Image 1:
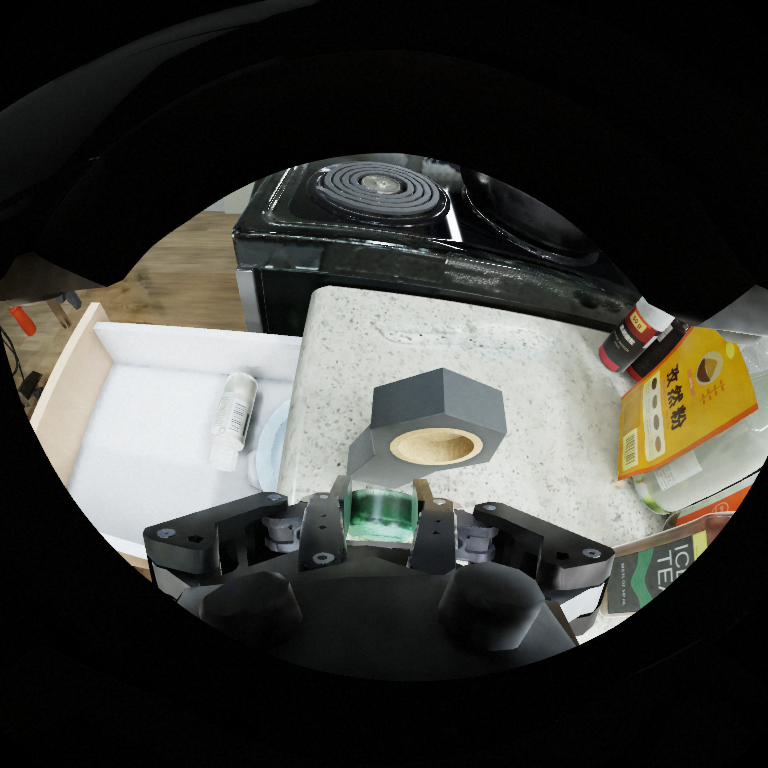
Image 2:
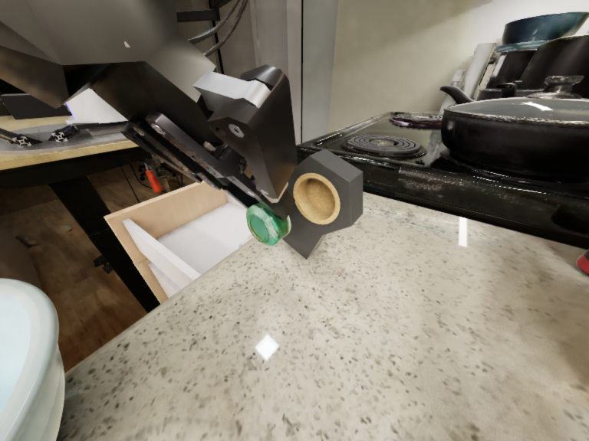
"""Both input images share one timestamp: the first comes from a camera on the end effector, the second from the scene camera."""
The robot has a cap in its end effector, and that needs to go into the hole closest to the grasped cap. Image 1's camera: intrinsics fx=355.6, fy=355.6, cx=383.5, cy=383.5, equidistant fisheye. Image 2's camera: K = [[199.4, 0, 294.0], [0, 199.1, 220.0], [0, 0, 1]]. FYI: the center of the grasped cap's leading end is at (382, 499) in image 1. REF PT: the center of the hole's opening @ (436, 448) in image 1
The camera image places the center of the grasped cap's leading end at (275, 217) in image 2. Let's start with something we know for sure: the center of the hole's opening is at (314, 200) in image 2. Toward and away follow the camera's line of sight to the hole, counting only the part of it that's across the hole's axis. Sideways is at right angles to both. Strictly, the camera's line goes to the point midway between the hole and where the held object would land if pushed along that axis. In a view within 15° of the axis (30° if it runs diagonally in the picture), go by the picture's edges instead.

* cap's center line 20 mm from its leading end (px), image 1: (379, 534)
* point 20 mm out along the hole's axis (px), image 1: (436, 483)
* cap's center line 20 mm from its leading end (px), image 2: (260, 227)
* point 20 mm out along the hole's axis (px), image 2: (302, 209)
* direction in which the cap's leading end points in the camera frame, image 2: [0.63, -0.45, 0.64]
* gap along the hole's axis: 26.6 mm
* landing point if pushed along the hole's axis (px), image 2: (293, 206)
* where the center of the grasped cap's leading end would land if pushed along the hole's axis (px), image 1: (385, 454)

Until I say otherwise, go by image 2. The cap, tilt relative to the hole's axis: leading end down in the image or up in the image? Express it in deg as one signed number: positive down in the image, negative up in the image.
1

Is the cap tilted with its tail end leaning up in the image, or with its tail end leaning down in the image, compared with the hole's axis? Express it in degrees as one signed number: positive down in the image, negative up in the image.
-1

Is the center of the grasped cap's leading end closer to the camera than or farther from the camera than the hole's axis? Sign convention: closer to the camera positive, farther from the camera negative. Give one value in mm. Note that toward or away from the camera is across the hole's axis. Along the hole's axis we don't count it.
-29.3
